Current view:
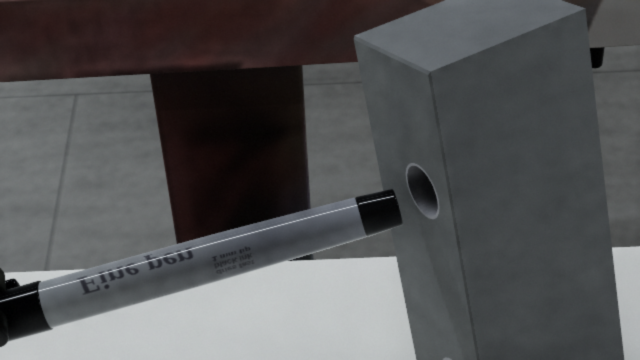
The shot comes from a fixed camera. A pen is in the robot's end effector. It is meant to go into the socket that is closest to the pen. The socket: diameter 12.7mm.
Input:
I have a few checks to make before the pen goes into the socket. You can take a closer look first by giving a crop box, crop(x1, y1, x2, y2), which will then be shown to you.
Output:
crop(220, 90, 470, 340)
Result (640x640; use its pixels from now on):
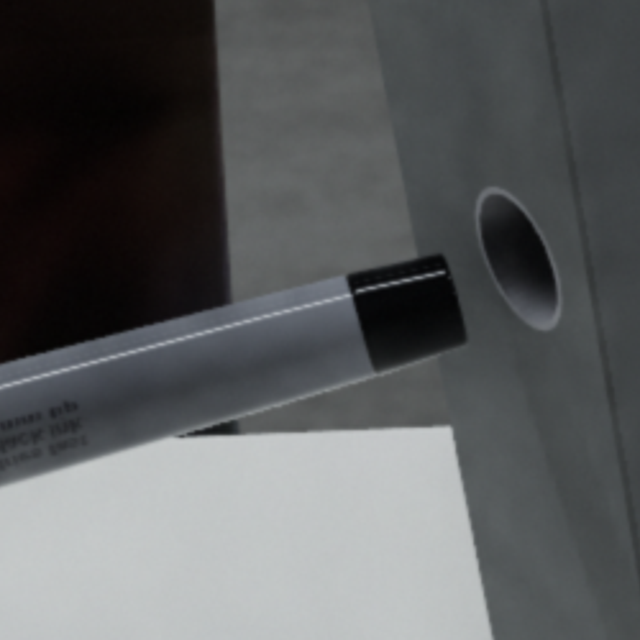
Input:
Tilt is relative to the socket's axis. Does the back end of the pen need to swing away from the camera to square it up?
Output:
No
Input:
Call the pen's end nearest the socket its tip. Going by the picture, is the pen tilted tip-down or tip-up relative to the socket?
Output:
tip-down
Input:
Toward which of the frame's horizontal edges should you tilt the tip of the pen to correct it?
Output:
Toward the top edge
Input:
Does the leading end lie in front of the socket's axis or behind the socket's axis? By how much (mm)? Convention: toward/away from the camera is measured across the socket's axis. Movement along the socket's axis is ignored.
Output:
Behind, 5.8 mm
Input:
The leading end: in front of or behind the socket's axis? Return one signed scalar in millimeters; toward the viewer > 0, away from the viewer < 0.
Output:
-5.8
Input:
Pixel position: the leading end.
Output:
(459, 298)
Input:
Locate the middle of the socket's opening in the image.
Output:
(518, 258)
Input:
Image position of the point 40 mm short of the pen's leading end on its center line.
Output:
(38, 415)
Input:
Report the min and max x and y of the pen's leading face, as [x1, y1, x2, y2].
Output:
[445, 251, 472, 345]
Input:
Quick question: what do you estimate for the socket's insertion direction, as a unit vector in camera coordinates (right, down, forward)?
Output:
[0.86, -0.37, 0.35]
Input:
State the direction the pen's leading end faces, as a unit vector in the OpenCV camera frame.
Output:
[0.96, -0.27, 0.00]
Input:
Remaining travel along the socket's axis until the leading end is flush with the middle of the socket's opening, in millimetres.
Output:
4.4 mm
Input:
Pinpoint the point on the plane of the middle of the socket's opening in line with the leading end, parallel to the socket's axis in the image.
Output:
(499, 280)
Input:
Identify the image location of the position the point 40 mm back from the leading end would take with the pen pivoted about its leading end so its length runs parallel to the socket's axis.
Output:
(74, 469)
